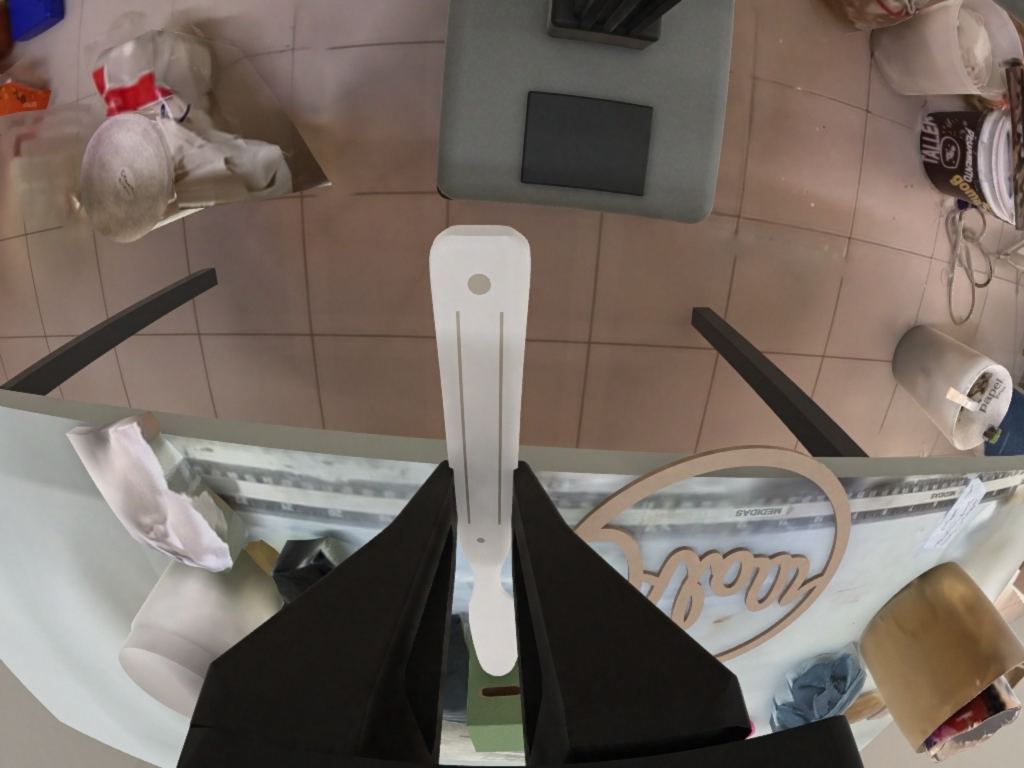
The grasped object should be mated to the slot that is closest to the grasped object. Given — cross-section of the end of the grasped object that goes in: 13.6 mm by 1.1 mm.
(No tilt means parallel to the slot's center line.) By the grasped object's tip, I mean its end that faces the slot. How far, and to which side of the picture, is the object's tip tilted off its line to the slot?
4° to the left
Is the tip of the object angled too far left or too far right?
Too far left
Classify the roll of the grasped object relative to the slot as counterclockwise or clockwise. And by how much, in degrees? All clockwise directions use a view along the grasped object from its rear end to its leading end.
Clockwise, 2°
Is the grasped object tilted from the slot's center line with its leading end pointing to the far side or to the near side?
Far side
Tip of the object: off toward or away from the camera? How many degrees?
Away, 14°
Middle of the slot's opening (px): (501, 691)
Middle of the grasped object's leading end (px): (497, 674)
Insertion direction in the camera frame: [0.09, 0.90, 0.43]
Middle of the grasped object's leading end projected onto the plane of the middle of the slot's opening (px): (501, 691)
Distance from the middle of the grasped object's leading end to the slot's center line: 0.1 mm
